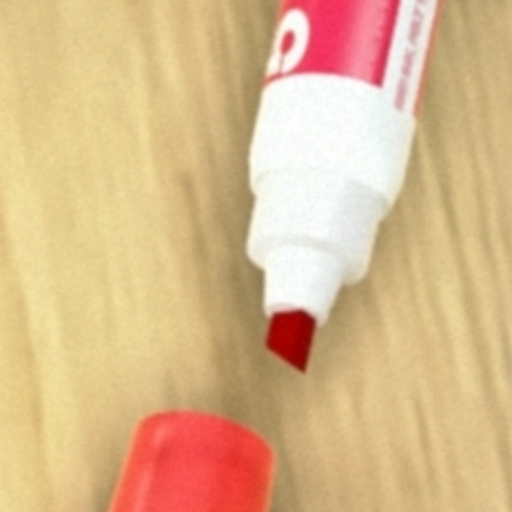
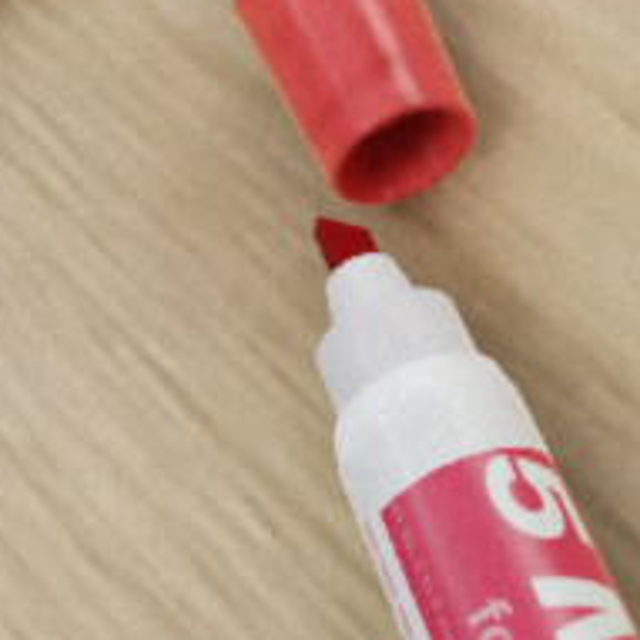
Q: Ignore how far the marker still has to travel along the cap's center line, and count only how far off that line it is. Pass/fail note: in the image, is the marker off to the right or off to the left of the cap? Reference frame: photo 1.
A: Off to the right
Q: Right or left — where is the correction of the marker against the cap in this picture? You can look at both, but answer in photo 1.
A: Left
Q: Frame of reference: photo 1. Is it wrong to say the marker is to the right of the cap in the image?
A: No
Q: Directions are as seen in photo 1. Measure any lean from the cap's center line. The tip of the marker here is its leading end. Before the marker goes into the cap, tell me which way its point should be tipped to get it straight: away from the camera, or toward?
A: Toward
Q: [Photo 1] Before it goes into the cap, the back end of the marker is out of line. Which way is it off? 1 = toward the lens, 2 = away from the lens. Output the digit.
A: 1
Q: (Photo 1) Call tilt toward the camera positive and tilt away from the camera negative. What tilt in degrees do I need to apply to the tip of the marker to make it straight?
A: +3°
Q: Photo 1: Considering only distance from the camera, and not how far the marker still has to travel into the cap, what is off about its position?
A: It is too close to the camera
